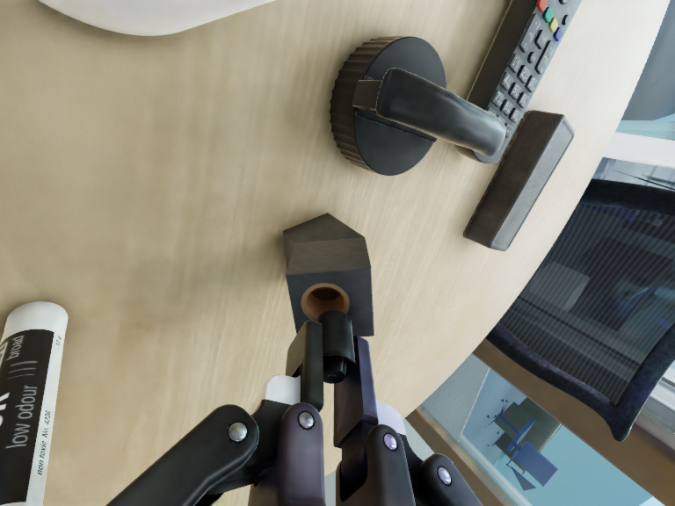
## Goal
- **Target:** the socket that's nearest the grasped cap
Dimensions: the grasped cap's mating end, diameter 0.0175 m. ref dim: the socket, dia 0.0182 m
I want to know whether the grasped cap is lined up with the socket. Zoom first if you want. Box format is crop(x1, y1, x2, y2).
crop(230, 240, 390, 400)
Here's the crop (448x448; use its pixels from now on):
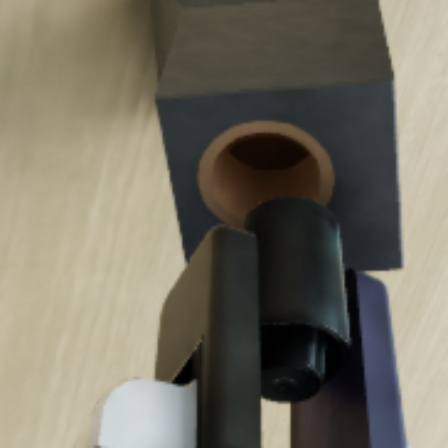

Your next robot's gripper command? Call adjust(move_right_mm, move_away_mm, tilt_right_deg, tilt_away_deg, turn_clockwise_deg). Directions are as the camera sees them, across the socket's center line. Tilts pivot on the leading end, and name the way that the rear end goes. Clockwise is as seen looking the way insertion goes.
adjust(-4.4, -5.2, 0, -13, 0)

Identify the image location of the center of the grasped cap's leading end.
(290, 227)

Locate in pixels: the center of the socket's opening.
(265, 179)

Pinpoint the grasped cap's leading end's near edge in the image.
(292, 195)

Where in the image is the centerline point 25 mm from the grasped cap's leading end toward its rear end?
(285, 371)

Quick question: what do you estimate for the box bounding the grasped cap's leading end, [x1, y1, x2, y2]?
[242, 195, 339, 258]

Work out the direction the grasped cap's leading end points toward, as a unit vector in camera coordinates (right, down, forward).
[0.02, -0.61, 0.79]

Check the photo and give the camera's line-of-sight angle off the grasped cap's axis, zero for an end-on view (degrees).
51°

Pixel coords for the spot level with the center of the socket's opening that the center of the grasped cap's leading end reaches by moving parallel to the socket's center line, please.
(291, 207)

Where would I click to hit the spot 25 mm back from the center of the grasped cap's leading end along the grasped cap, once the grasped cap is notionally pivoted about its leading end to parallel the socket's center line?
(287, 344)
